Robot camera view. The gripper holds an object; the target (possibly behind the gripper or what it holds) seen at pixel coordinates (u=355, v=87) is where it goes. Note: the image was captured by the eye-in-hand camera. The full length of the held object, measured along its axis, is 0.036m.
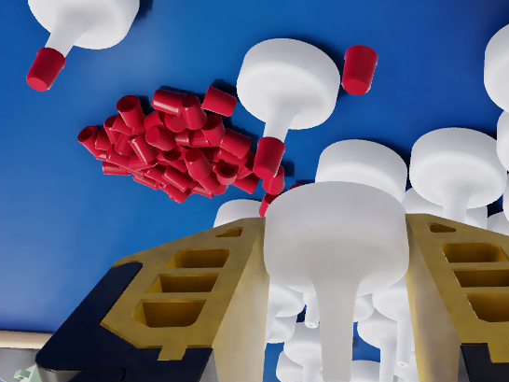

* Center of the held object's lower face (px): (335, 220)
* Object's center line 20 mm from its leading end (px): (336, 305)
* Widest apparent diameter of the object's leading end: 143 px
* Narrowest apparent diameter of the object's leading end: 75 px
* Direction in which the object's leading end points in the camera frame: [0.03, -0.75, 0.66]
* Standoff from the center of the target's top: 3.3 cm
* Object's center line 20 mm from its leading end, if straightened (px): (320, 303)
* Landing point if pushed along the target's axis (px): (357, 108)
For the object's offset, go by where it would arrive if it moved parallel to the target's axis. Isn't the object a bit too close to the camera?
No
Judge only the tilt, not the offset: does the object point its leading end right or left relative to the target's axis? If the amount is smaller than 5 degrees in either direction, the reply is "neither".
Left
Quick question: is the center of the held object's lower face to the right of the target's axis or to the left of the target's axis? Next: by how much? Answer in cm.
0.1 cm right
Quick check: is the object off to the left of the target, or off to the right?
It's off to the right.
